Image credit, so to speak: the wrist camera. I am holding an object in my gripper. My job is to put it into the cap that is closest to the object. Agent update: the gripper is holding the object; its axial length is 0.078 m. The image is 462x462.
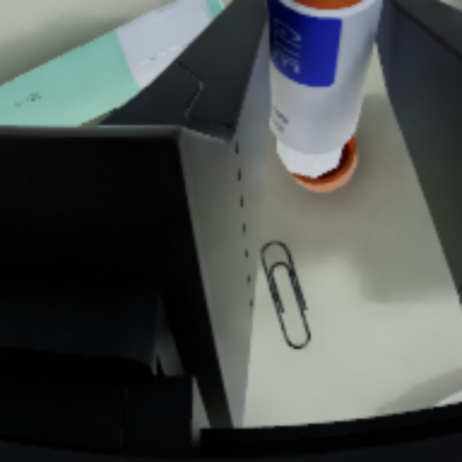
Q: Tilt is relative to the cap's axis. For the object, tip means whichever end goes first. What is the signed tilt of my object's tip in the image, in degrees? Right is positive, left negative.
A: -7.6°

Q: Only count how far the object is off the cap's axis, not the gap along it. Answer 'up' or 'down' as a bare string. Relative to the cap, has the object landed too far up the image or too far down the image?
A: down

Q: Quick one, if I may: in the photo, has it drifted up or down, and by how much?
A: Down, 3.7 mm

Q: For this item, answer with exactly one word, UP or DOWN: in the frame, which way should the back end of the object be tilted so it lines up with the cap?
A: DOWN

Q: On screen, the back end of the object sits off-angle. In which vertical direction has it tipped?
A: Up

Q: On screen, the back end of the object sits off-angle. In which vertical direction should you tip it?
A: Down
